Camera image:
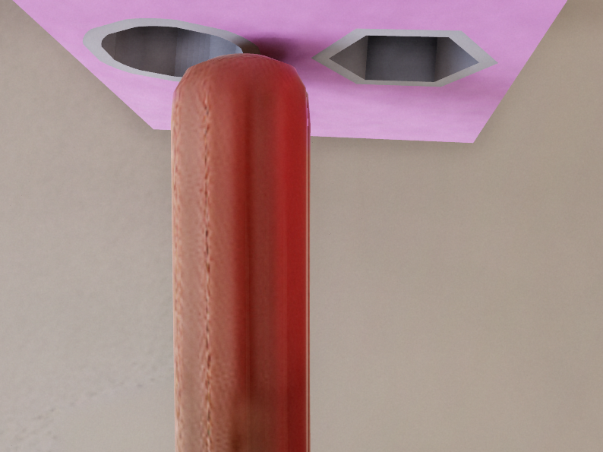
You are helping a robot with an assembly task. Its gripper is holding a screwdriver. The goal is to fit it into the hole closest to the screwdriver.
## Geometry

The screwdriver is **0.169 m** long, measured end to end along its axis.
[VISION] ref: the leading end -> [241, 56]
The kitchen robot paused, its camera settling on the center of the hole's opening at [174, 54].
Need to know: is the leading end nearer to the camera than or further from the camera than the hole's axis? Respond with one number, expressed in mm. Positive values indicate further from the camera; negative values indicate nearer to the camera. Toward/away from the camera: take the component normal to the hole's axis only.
-4
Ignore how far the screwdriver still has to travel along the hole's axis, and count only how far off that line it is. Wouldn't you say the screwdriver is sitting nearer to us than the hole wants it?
Yes
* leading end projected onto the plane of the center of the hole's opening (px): [241, 49]
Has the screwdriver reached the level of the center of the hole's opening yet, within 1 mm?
yes
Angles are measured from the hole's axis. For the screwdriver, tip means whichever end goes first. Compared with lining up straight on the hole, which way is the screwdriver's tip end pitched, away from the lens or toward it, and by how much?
Toward the lens, 5°
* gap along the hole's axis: 1 mm
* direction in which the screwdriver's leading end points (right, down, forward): [-0.01, -1.00, -0.07]
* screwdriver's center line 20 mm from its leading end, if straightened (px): [228, 211]
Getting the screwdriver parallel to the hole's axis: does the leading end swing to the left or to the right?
right
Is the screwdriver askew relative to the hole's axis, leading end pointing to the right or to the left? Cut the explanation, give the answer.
left
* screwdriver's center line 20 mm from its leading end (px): [242, 213]
